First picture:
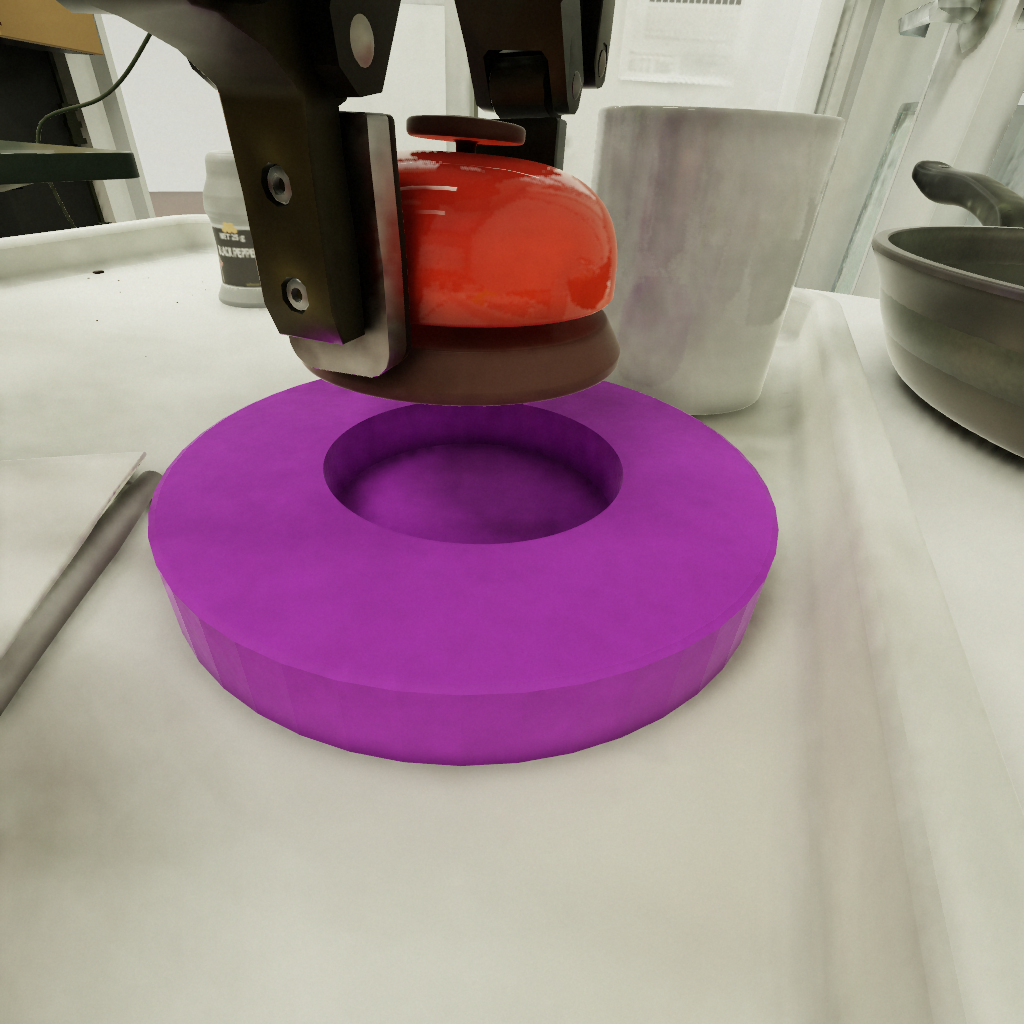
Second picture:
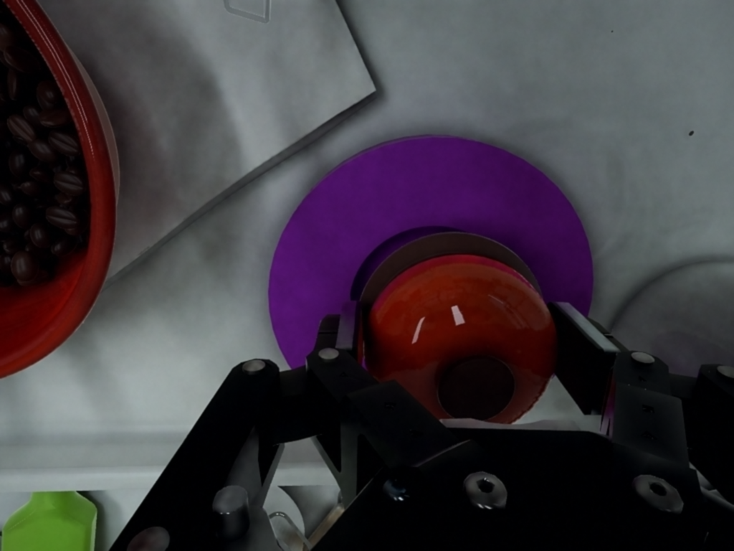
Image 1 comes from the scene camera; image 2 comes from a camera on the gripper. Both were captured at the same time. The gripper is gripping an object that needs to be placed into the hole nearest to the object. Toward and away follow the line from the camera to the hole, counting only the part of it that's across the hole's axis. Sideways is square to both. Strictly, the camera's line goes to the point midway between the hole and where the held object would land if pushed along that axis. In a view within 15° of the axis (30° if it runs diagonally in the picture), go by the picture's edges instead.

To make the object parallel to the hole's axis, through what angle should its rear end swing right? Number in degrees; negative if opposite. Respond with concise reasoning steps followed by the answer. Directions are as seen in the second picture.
Leading end at (447, 321)
30 mm back along its center line: (464, 363)
If it were straight, that would be at (463, 365)
The difference has a component of 1.3 px right
At about 3.15 px/mm, that's 1.3 / 3.15 = 0.4 mm
Its rear end leans asin(0.4 / 30) = 1° that way, so its leading end points left
Answer: -1
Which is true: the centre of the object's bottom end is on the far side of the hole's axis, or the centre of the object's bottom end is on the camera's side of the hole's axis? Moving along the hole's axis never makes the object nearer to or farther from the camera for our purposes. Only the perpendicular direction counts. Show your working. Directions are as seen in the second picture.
The second picture: leading end at (447, 321), hole at (430, 306)
The first picture: leading end at (462, 350), hole at (475, 457)
Let g be the gap along the axis, d the offset away from the second picture's camera, and s the offset to the right in the second picture
s ≈ 4.7 mm
In the second picture it looks 7.6 mm out along the axis: 0.45 g + 0.89 d - 0.02 s = 7.6
In the first picture it looks 24.4 mm out along the axis: 0.88 g - 0.05 d + 0.47 s = 24.4
Solving: g = 25.0 mm, d = -4.0 mm
Answer: Camera's side
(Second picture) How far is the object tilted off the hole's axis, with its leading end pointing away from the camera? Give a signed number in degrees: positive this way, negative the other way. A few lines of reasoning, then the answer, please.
Leading end at (447, 321)
30 mm back along its center line: (464, 363)
If it were straight, that would be at (463, 365)
The difference has a component of 0.8 px towards the camera
At about 2.65 px/mm, that's 0.8 / 2.65 = 0.3 mm
Its rear end leans asin(0.3 / 30) = 1° that way, so its leading end points away from the camera
Answer: +1
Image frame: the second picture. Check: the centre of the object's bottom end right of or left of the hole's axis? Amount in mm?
Right, 4.7 mm
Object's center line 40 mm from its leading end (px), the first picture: (460, 145)
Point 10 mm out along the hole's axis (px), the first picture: (476, 420)
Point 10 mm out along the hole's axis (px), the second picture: (433, 316)
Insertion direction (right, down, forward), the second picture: [0.00, -0.36, 0.93]
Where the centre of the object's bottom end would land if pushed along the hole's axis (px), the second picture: (437, 295)
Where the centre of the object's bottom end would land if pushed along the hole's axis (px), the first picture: (462, 447)
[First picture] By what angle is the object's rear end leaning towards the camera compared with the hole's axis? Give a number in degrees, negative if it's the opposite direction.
-1
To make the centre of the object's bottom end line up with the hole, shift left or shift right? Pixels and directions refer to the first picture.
Right
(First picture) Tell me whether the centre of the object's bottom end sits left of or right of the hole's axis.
Left
